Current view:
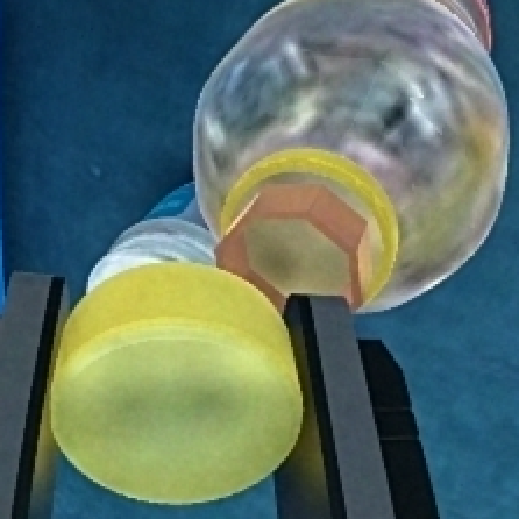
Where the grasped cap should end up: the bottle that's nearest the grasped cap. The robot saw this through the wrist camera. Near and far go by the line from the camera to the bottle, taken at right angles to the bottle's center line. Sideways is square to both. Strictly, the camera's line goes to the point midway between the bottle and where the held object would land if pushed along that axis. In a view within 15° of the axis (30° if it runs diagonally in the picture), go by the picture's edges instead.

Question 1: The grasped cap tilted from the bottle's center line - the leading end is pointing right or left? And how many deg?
Left, 20 degrees

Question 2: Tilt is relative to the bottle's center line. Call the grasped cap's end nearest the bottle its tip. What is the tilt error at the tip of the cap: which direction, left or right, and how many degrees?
Left, 20°

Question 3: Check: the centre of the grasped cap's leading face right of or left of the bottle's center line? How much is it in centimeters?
Left, 0.80 cm

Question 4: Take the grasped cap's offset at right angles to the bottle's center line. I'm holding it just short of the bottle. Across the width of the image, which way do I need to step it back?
To the right.

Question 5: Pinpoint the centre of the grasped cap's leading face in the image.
(175, 353)

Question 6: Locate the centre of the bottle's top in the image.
(287, 277)

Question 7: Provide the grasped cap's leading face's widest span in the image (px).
227 px

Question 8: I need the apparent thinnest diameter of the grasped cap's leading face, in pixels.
177 px

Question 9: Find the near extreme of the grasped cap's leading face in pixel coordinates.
(218, 263)

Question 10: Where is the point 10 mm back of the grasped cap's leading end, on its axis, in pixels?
(175, 406)

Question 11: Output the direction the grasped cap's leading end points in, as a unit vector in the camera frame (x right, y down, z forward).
[-0.09, -0.44, 0.89]

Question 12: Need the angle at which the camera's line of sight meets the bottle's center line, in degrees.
35 degrees

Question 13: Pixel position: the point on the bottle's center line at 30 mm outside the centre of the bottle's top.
(221, 404)

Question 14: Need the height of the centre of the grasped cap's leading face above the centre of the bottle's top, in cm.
2.34 cm

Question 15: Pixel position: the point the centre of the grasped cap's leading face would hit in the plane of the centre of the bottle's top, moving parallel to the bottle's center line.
(233, 265)
